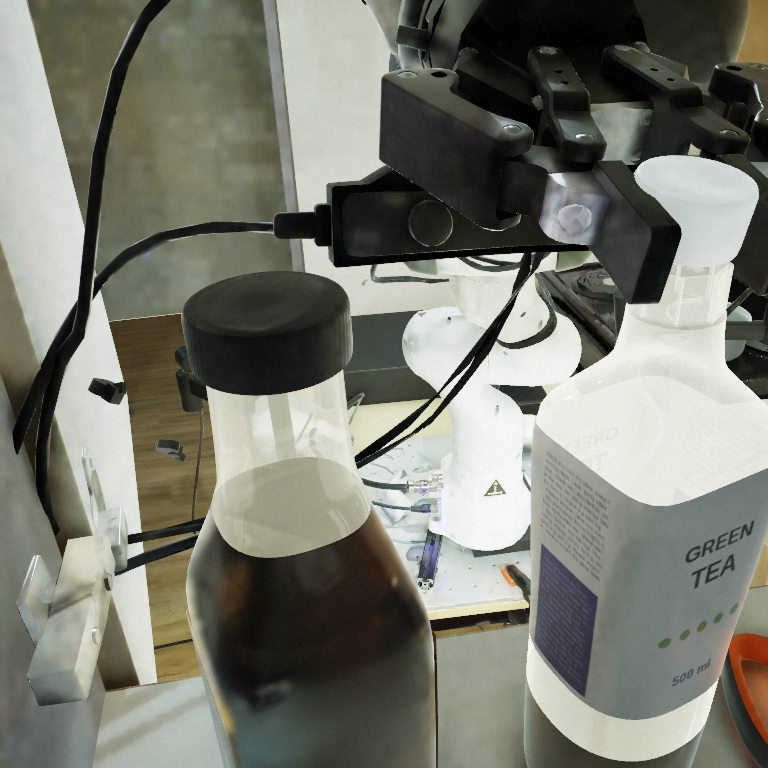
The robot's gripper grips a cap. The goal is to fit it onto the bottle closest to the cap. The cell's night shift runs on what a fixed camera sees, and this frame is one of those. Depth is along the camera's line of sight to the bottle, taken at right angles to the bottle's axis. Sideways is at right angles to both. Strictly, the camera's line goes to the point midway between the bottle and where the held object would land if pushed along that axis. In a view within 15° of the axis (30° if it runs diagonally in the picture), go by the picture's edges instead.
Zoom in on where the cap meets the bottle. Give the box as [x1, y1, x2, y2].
[568, 110, 768, 310]
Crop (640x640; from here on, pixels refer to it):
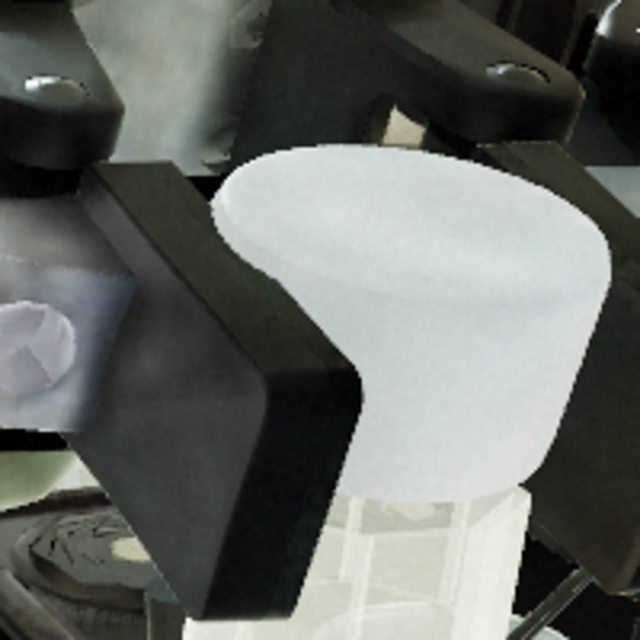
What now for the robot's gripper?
Tilt the cap's top 8 degrees left and 7 degrees away from the camera, pivoting on its leading end. Move the cap 1.8 mm right and 2.2 mm toward the camera. Then push it straight on.
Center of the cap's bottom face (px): (354, 409)
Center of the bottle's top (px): (367, 484)
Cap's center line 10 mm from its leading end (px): (388, 297)
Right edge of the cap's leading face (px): (548, 445)
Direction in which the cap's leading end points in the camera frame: [-0.03, 0.78, 0.63]
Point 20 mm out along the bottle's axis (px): (402, 243)
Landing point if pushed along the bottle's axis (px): (345, 473)
